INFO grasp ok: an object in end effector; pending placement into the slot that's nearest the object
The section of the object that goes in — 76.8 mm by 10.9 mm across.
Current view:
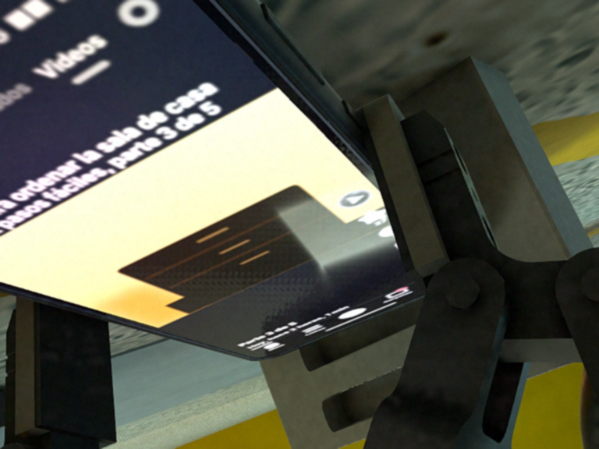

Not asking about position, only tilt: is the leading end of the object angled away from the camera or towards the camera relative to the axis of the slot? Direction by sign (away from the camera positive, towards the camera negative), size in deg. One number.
13
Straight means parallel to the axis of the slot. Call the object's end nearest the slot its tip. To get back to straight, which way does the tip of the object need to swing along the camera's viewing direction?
Toward the camera
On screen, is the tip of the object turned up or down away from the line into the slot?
down
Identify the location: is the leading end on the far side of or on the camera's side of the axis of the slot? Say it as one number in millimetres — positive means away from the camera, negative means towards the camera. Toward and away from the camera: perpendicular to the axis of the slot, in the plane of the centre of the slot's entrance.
0.9
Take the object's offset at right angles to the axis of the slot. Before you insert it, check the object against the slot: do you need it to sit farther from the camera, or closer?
Closer
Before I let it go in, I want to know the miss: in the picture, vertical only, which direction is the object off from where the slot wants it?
Up
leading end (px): (359, 308)
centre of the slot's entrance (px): (388, 316)
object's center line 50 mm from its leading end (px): (289, 269)
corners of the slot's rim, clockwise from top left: (295, 342), (482, 251), (499, 286), (307, 372)
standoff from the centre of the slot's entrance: 15.2 mm
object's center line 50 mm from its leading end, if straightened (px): (261, 329)
